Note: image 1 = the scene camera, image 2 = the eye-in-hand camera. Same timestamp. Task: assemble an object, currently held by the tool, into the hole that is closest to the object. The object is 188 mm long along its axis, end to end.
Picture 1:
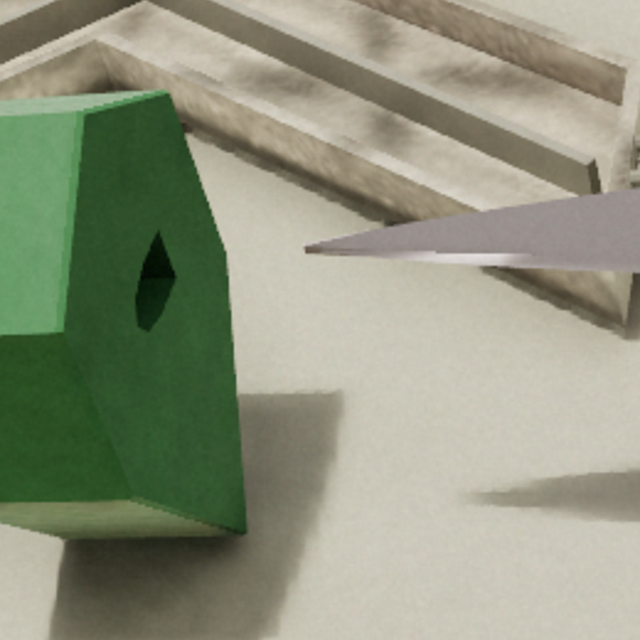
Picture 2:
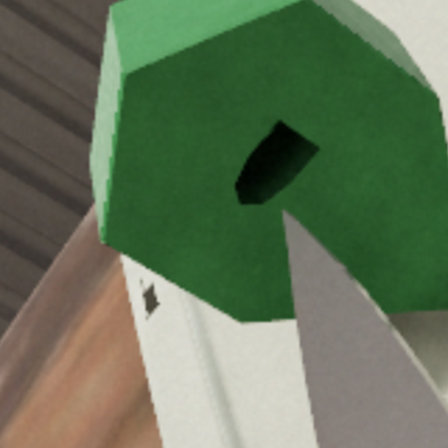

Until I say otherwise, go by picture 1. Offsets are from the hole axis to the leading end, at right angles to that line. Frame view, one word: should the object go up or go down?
down
